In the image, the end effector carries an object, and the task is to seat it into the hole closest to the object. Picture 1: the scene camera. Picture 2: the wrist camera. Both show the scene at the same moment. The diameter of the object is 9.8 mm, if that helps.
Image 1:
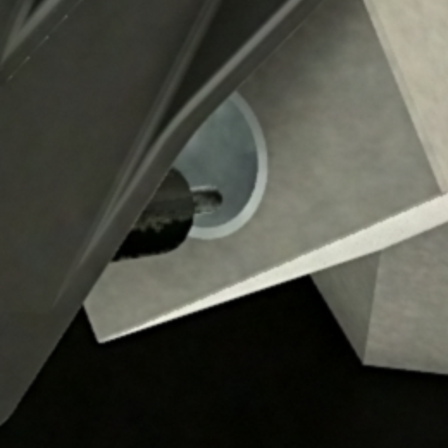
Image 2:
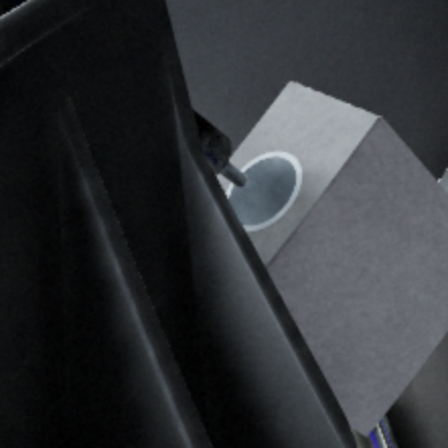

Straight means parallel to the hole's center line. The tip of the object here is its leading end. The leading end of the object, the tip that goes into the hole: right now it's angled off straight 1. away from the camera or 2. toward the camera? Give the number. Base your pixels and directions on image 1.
1

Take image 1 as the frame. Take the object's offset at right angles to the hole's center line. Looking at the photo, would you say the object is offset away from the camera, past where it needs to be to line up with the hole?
No

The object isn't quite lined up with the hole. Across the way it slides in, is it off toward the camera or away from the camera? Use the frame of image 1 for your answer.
toward

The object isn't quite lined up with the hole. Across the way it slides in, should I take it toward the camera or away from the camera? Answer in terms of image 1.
away

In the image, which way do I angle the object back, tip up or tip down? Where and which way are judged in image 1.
Tip up

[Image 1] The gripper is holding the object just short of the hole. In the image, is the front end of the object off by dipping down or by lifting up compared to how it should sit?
down

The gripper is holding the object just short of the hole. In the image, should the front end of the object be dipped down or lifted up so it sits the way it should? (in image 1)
up

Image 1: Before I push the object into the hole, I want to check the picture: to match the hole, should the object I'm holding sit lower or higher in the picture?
higher
